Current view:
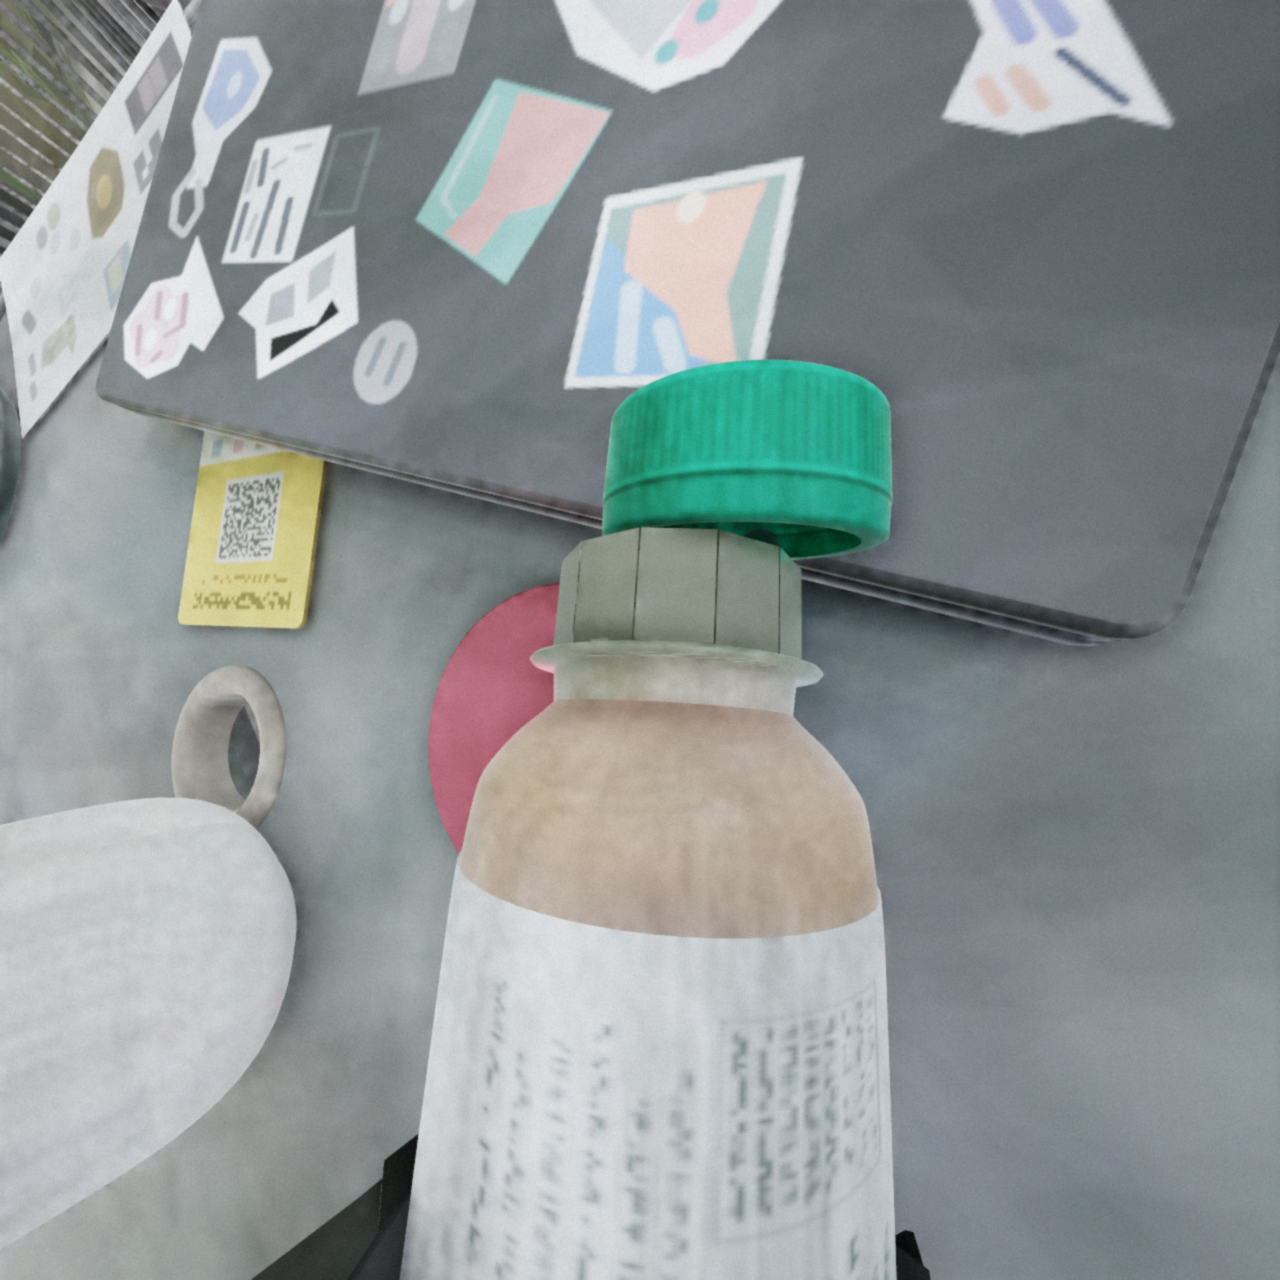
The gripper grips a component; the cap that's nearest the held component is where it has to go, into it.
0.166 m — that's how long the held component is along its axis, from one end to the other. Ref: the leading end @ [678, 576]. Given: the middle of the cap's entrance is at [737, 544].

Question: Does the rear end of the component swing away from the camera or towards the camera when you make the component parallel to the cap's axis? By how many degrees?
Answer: Away, 14°

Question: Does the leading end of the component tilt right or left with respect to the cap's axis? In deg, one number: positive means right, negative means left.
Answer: 0
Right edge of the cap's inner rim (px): [856, 546]
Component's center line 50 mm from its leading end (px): [660, 939]
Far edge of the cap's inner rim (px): [731, 559]
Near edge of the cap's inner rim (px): [747, 521]
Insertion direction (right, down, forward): [0.04, -1.00, -0.05]
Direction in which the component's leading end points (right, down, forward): [0.06, -0.98, 0.20]
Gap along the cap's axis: 5 mm
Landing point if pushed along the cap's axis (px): [680, 543]
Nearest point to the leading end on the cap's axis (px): [735, 578]
